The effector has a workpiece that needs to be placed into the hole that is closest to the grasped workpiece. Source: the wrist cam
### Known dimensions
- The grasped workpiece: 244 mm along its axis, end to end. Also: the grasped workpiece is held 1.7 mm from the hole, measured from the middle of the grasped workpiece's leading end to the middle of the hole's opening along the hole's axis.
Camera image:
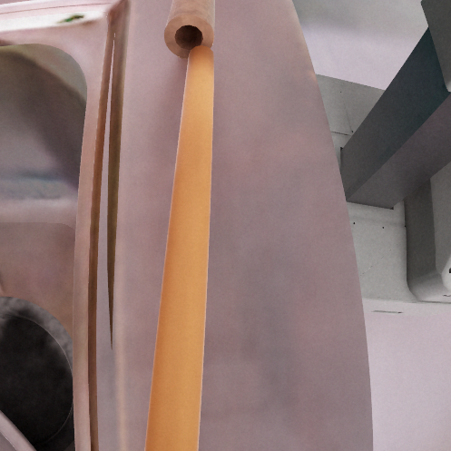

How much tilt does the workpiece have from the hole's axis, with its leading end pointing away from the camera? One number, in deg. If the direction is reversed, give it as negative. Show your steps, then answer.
If it were straight, the workpiece would be seen about 29° from end-on
It's seen about 30° from end-on
Its rear end leans 30 - 29 = 1° away from the camera, so its leading end points toward the camera
Answer: -1

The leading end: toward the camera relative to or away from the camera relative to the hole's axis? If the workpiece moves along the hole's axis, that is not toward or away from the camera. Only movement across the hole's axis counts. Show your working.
Leading end at (201, 54), hole at (188, 37)
Gap along the axis ≈ 1.7 mm
Pushed straight in, it lands at (201, 51)
Its miss has a component of 12.5 px away from the camera
Scale that way ≈ 3.11 px/mm
Offset = 12.5 / 3.11 = 4.0 mm
Answer: Away
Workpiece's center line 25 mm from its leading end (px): (197, 109)
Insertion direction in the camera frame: [0.07, -0.73, 0.68]
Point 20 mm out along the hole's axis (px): (183, 75)
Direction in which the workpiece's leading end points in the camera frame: [0.07, -0.74, 0.67]
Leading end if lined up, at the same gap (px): (188, 40)
